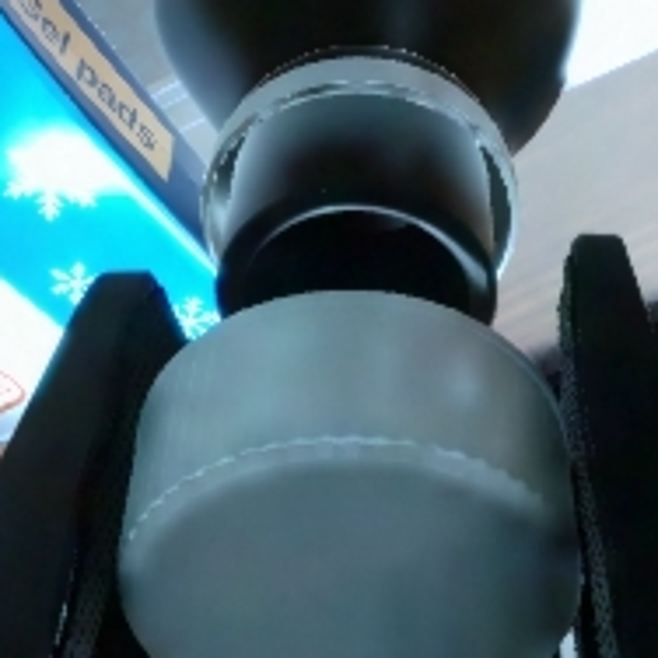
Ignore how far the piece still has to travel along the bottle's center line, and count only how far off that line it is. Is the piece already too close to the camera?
Yes

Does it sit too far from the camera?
No.
